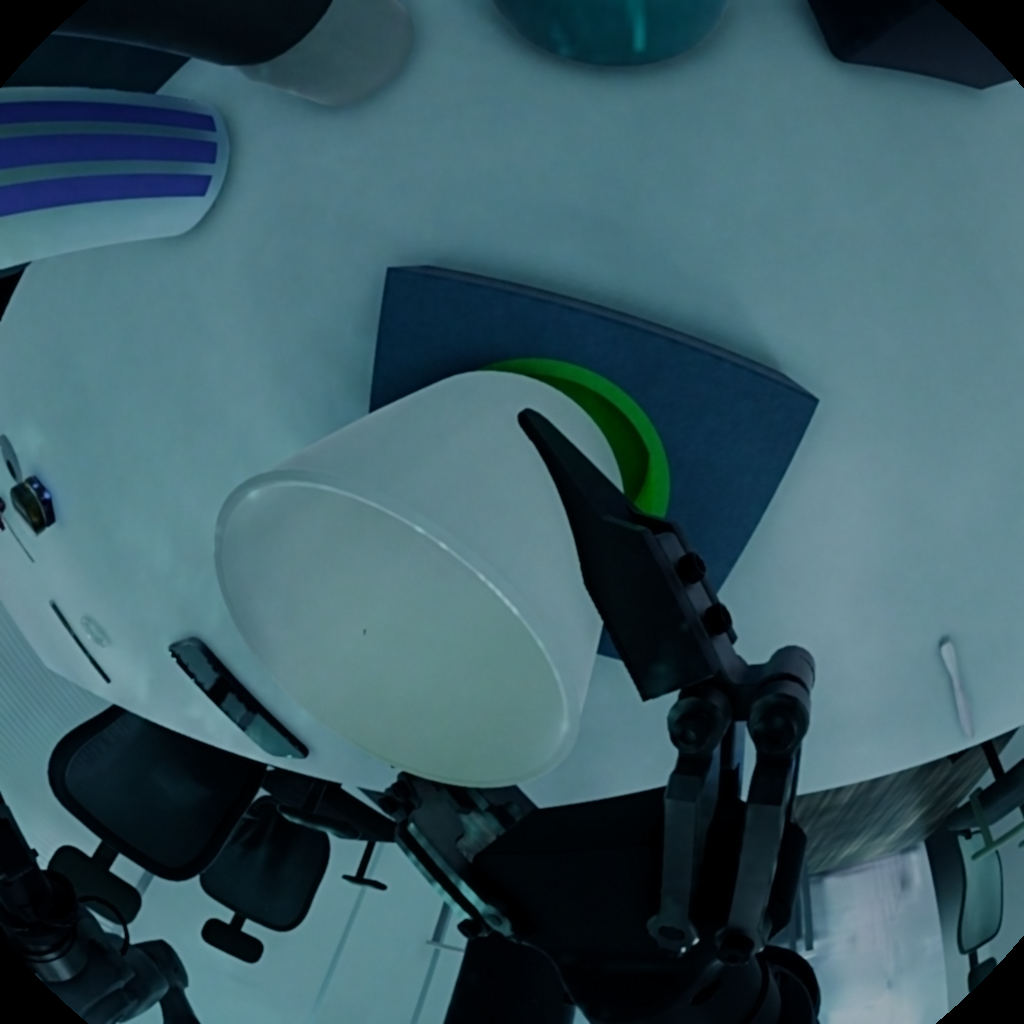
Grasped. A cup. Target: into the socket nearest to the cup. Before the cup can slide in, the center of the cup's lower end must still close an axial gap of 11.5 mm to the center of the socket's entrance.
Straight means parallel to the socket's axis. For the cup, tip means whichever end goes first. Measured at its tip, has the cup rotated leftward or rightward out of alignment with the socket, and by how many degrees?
Rightward, 7°
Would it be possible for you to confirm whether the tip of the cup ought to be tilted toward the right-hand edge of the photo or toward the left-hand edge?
It ought to be tilted toward the left-hand edge.
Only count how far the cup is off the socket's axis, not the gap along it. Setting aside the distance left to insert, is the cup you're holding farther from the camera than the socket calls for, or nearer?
Nearer
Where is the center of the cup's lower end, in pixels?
[502, 488]
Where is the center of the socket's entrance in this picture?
[535, 490]
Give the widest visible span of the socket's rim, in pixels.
233 px
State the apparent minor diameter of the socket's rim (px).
205 px
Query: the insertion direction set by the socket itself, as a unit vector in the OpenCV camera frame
[0.20, -0.50, 0.84]
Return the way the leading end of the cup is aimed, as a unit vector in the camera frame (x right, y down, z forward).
[0.32, -0.48, 0.82]
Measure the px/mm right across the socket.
3.0
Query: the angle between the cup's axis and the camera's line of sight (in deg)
33°
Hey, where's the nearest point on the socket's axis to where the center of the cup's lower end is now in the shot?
[529, 507]
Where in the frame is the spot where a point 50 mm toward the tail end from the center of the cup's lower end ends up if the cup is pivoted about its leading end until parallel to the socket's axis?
[452, 591]
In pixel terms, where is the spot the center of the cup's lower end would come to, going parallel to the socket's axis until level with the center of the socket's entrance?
[510, 473]
